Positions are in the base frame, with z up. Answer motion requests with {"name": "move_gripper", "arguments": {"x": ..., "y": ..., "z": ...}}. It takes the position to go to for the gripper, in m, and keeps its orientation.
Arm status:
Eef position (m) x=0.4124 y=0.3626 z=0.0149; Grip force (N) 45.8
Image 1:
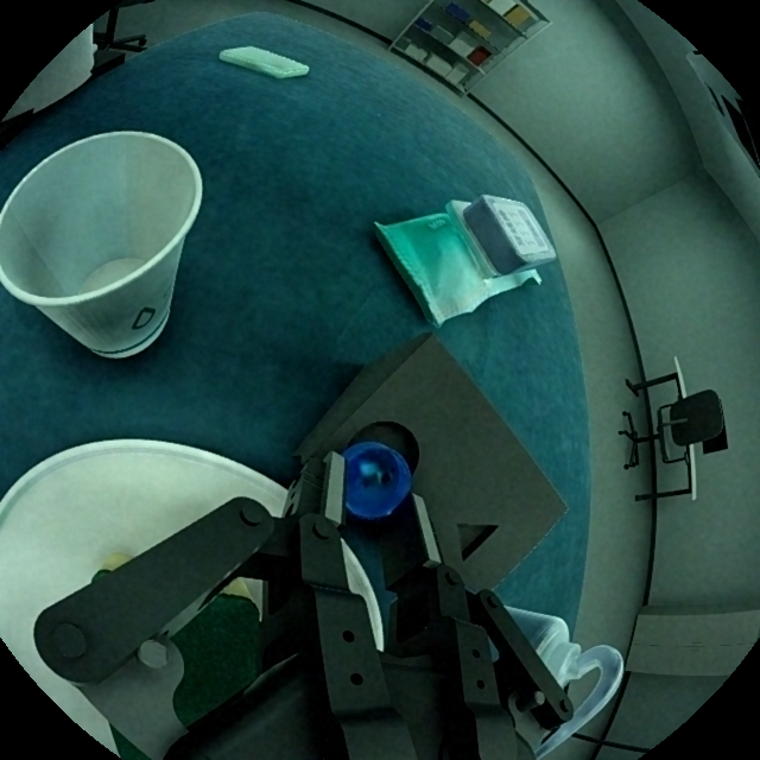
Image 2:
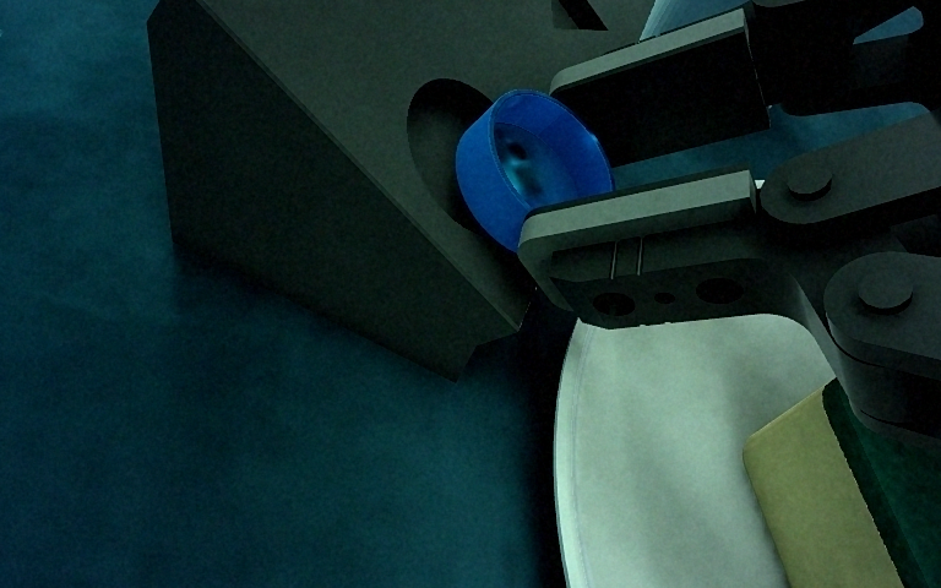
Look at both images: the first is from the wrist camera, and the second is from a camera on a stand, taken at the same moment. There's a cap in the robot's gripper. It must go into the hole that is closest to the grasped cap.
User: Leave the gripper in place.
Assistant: {"name": "move_gripper", "arguments": {"x": 0.4124, "y": 0.3626, "z": 0.0149}}
